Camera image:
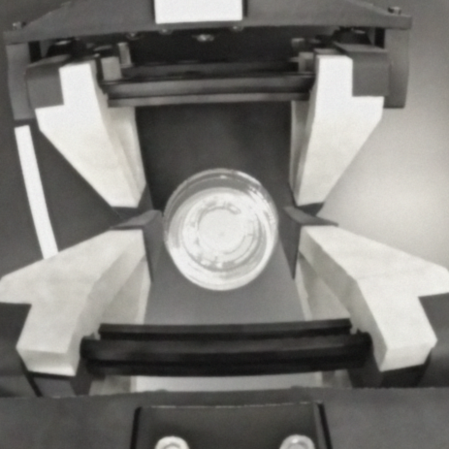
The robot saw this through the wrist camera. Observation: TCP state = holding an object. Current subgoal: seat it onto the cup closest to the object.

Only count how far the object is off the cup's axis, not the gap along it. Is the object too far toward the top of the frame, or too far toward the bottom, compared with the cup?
Too far toward the top

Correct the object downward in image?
Yes

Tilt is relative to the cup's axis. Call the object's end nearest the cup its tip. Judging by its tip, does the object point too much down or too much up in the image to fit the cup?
up
